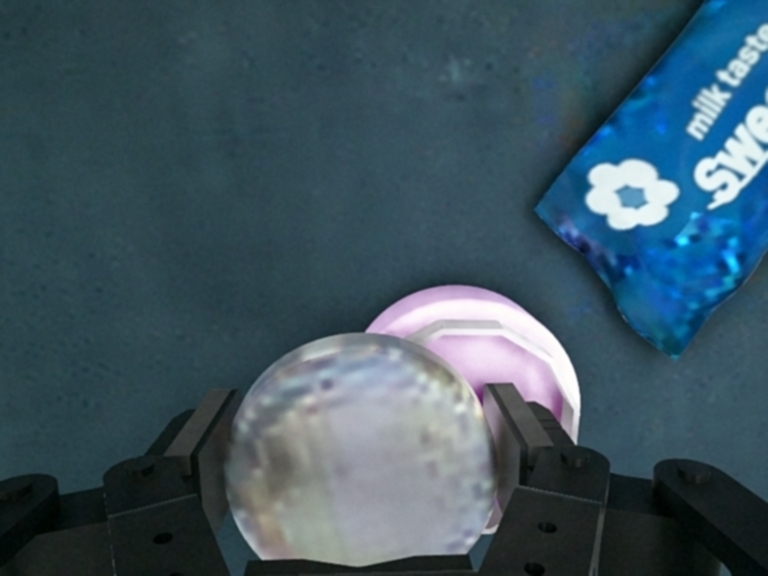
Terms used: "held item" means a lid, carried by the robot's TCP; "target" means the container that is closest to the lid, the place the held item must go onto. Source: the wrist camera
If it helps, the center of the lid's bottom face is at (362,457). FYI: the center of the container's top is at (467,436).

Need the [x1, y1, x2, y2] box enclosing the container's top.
[355, 328, 578, 535]

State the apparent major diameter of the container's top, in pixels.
226

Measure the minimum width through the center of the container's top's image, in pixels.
205

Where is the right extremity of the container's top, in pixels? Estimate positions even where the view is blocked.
(580,417)

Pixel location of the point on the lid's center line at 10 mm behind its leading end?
(361,480)

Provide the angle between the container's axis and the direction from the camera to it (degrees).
28

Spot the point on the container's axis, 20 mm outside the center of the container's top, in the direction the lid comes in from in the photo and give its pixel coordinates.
(483,480)

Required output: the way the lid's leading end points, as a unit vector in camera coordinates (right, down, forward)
[-0.03, -0.23, 0.97]

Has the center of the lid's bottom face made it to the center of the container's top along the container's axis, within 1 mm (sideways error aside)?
no

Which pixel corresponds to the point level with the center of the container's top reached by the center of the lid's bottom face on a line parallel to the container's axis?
(362,448)

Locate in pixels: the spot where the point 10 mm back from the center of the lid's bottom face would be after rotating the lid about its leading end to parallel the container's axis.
(361,480)
